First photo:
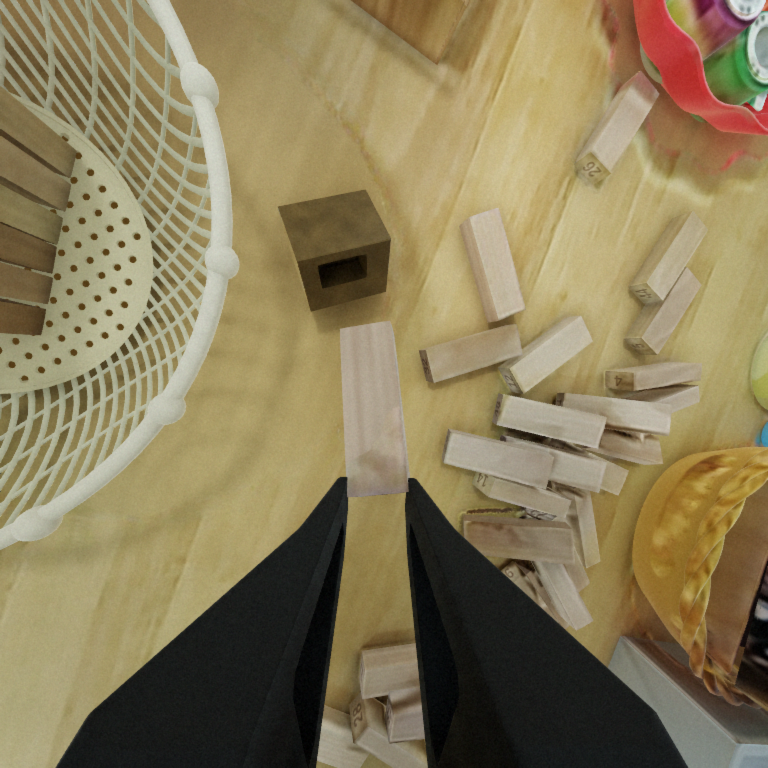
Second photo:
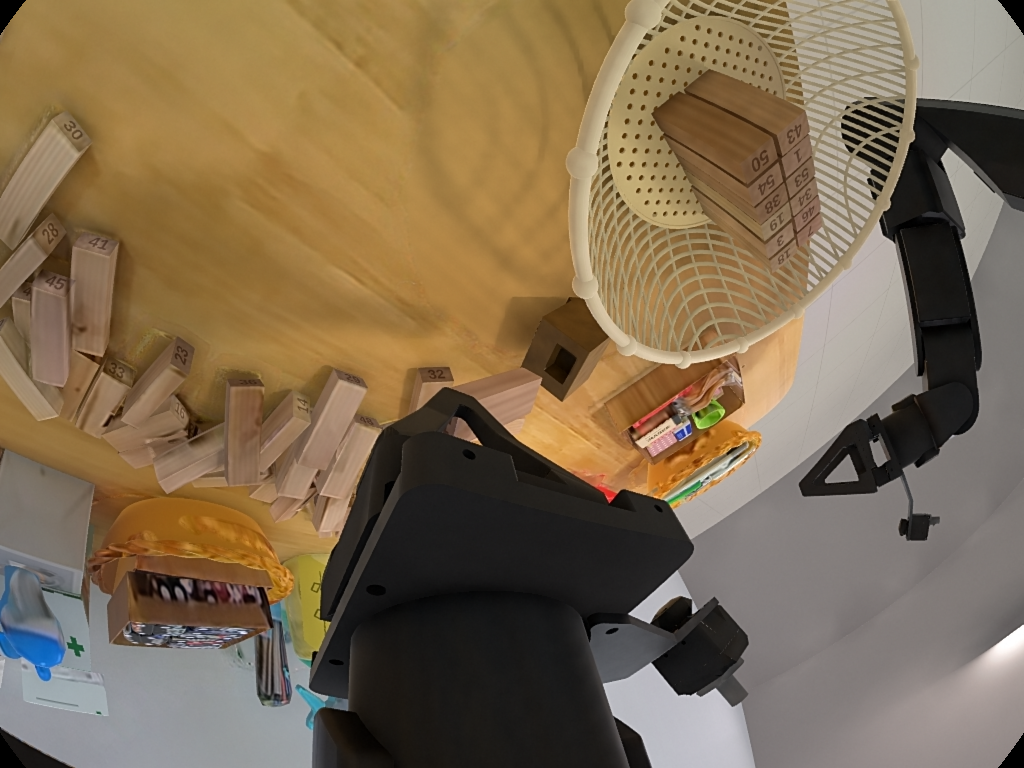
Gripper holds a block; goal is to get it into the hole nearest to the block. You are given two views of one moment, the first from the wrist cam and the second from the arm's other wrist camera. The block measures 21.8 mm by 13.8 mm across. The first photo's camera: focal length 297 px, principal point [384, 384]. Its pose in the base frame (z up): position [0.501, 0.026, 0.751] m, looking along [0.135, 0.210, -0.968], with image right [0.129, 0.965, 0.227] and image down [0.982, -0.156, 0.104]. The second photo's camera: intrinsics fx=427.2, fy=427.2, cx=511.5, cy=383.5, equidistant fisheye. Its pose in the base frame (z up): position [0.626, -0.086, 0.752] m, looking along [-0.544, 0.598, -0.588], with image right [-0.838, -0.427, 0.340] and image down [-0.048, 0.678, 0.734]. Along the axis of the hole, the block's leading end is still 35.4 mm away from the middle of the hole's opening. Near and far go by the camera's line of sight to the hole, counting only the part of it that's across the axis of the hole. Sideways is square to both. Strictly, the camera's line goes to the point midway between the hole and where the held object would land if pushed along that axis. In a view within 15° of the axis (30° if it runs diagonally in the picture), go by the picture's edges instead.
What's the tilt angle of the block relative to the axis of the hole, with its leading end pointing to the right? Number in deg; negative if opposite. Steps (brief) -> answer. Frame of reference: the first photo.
Leading end at [368, 331]
50 mm back along its center line: [377, 449]
If it were straight, that would be at [413, 439]
The difference has a component of 36.8 px to the left
At about 2.66 px/mm, that's 36.8 / 2.66 = 13.8 mm
Its tail end leans asin(13.8 / 50) = 16° that way, so its leading end points to the right
Answer: 16
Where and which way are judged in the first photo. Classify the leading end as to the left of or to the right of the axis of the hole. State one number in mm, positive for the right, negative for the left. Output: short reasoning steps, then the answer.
Leading end at [368, 331], hole at [343, 271]
Gap along the axis ≈ 35.4 mm
Pushed straight in, it lands at [342, 271]
Its miss has a component of 0.6 px to the left
Scale that way ≈ 2.11 px/mm
Offset = 0.6 / 2.11 = 0.3 mm
Answer: -0.3
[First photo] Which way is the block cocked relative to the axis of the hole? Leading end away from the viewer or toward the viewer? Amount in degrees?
1° toward
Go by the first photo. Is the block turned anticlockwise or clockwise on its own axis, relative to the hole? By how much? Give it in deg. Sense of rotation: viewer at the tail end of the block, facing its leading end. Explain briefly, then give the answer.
Across its leading end, its midline runs from [344, 335] to [392, 327]
Matched to the hole, that would run from [343, 332] to [392, 330]
So it's rolled about 13° anticlockwise
Answer: 13° anticlockwise
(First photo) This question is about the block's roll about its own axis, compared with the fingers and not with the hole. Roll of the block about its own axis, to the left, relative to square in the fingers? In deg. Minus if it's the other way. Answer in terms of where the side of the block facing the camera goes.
11
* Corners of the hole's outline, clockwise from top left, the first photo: [317, 265], [366, 253], [366, 277], [322, 288]
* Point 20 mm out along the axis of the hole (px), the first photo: [357, 304]
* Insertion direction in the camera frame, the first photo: [-0.35, -0.87, 0.35]
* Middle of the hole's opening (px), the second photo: [559, 364]
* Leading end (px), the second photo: [526, 390]
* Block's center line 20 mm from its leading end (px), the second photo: [505, 397]
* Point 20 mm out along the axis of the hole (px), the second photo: [541, 378]
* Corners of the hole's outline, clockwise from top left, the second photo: [557, 342], [577, 358], [562, 385], [543, 370]
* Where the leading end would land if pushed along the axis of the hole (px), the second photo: [560, 364]
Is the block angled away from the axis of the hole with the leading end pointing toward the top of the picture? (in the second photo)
No
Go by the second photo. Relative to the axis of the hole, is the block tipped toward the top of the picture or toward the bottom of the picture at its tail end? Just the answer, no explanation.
Up
